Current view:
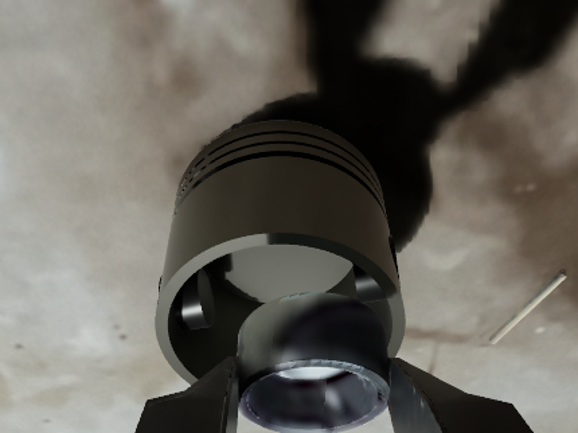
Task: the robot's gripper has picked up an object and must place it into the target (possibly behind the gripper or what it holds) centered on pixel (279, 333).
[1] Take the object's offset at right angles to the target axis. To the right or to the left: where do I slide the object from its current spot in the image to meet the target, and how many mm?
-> To the left, 7.1 mm
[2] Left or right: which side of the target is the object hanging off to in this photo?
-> right
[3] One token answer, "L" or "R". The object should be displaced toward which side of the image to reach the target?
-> L
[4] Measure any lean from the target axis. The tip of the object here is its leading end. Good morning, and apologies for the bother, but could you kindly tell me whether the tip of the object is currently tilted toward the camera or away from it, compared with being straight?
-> Toward
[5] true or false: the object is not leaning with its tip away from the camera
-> true
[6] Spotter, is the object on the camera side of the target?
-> Yes
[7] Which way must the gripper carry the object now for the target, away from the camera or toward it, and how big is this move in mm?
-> Away from the camera, 20.6 mm.
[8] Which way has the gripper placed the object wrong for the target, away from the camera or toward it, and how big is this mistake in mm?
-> Toward the camera, 20.6 mm.
